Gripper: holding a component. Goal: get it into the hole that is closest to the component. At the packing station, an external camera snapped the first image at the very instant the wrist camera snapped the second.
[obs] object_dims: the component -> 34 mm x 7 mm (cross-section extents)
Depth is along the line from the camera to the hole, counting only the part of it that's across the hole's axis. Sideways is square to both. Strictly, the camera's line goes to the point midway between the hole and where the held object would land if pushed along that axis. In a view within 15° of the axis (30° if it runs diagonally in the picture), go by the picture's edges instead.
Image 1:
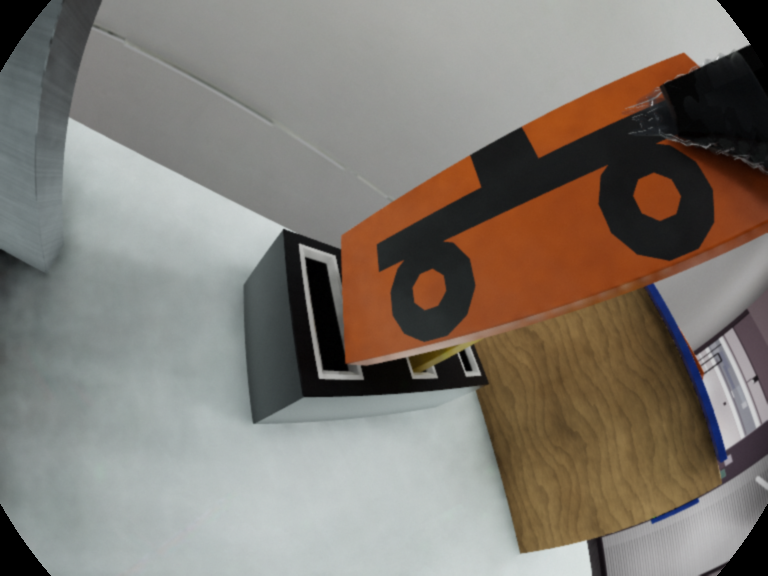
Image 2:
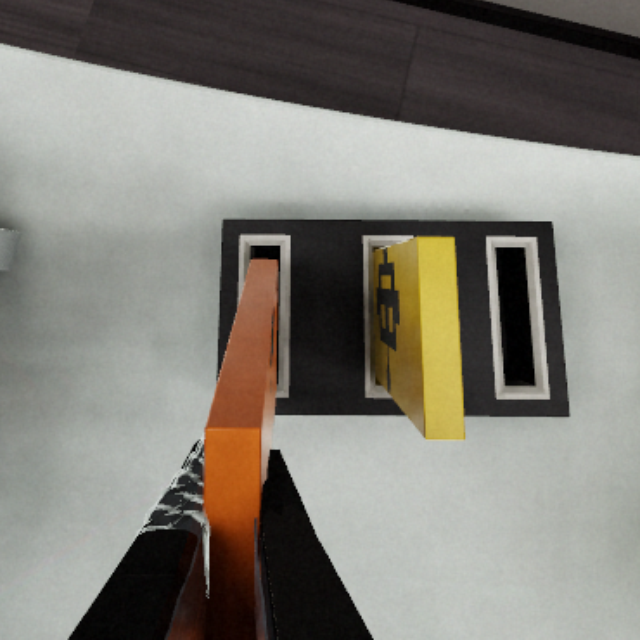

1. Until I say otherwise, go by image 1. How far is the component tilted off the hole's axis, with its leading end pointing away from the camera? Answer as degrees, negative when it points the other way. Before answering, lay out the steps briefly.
If it were straight, the component would be seen about 53° from end-on
It's seen about 45° from end-on
Its rear end leans 53 - 45 = 8° towards the camera, so its leading end points away from the camera
Answer: +8

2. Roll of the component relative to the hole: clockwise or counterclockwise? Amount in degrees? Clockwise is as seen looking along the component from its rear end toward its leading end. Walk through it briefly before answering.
Across its leading end, its midline runs from (349, 239) to (356, 365)
Matched to the hole, that would run from (349, 239) to (356, 365)
So it's rolled about 0°
Answer: 0°

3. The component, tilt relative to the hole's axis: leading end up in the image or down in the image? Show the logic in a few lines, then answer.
Leading end at (352, 297)
50 mm back along its center line: (550, 208)
If it were straight, that would be at (520, 160)
The difference has a component of 52.0 px down in the image
At about 5.61 px/mm, that's 52.0 / 5.61 = 9.3 mm
Its rear end leans asin(9.3 / 50) = 11° that way, so its leading end points up in the image
Answer: up

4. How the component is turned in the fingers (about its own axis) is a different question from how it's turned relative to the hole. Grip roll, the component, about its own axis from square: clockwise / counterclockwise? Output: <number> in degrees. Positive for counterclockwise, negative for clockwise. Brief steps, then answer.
Across its leading end, its midline runs from (349, 239) to (356, 365)
Square in the fingers, that would run from (349, 238) to (357, 365)
So it's rolled about 1° clockwise
Answer: -1
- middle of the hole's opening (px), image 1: (327, 307)
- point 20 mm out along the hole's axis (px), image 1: (376, 265)
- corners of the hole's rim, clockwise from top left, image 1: (304, 249), (332, 258), (357, 373), (323, 371)
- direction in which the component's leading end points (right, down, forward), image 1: [-0.72, 0.31, 0.62]
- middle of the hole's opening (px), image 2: (263, 313)
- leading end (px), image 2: (263, 326)
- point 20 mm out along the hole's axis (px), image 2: (260, 317)
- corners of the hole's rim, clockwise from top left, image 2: (246, 241), (284, 241), (282, 389), (241, 389)
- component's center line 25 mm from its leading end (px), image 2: (258, 363)
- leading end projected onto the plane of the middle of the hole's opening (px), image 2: (264, 323)
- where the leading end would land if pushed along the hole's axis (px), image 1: (330, 315)

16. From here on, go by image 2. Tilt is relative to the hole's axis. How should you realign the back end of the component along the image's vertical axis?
Tilt it up

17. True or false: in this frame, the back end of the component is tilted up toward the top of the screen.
False
